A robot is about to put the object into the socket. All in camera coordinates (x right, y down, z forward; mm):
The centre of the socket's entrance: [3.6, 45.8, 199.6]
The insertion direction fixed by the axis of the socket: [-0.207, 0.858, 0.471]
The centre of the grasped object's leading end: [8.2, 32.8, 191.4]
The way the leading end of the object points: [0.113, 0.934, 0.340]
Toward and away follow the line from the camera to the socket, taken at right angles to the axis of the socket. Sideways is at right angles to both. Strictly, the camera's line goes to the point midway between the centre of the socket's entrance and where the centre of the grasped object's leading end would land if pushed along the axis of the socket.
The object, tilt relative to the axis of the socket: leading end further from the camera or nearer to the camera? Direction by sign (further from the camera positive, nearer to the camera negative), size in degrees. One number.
-5.1
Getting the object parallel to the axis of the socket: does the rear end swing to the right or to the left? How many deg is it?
19.8° right
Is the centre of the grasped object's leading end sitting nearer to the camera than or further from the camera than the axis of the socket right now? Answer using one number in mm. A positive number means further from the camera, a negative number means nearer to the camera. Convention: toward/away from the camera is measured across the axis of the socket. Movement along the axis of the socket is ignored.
-1
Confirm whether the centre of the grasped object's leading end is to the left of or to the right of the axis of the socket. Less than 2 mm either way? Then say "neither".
neither
